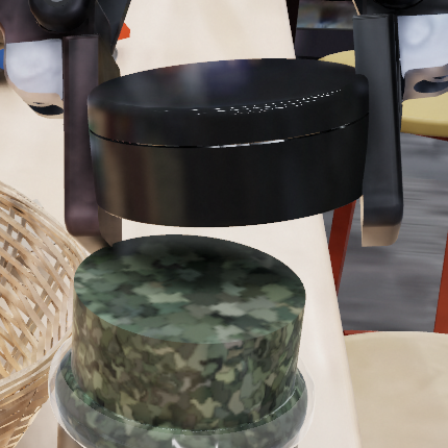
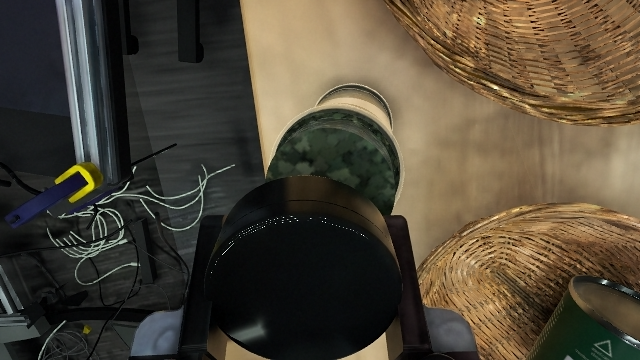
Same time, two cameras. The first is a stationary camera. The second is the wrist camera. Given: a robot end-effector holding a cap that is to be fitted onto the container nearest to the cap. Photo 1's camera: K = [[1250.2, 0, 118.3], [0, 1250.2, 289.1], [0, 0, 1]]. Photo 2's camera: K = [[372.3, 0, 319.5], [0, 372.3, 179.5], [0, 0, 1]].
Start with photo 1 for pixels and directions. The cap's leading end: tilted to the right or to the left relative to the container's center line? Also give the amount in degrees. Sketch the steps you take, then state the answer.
Leading end at x=231, y=188
10 mm back along its center line: x=228, y=134
If it were straight, that would be at x=236, y=137
The difference has a component of 7.9 px to the left
At about 5.62 px/mm, that's 7.9 / 5.62 = 1.4 mm
Its back end leans asin(1.4 / 10) = 8° that way, so its leading end points to the right
Answer: 8° right
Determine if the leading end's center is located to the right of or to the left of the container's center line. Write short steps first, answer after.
Leading end at x=231, y=188, container at x=189, y=284
Gap along the axis ≈ 13.5 mm
Pushed straight on, it lands at x=225, y=255
Its miss has a component of 32.9 px to the right
Scale that way ≈ 5.49 px/mm
Offset = 32.9 / 5.49 = 6.0 mm
Answer: right
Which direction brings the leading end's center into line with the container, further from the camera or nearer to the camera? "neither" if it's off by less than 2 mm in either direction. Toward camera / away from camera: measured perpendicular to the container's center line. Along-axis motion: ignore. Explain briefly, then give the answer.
Photo 1: leading end at x=231, y=188, container at x=189, y=284
Photo 2: leading end at x=305, y=250, container at x=328, y=192
Let g be the gap along the axis, d the offset away from photo 1's camera, and s the offset to the right in photo 1
s ≈ 6.0 mm
In photo 1 it looks 18.0 mm out along the axis: 0.89 g + 0.46 d - 0.01 s = 18.0
In photo 2 it looks 18.4 mm out along the axis: 0.37 g + 0.87 d + 0.32 s = 18.4
Solving: g = 13.5 mm, d = 13.2 mm
Answer: nearer
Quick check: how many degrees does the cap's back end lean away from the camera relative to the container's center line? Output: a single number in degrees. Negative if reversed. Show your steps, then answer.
If it were straight, the cap would be seen about 67° from end-on
It's seen about 75° from end-on
Its back end leans 75 - 67 = 8° further from the camera, so its leading end points nearer to the camera
Answer: 8
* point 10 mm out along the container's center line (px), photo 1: x=193, y=233
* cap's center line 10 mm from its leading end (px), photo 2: x=304, y=273
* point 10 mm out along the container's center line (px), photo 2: x=324, y=204
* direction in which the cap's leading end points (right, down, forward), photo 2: [-0.01, -0.45, 0.90]
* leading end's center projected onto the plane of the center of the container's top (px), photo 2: x=312, y=230
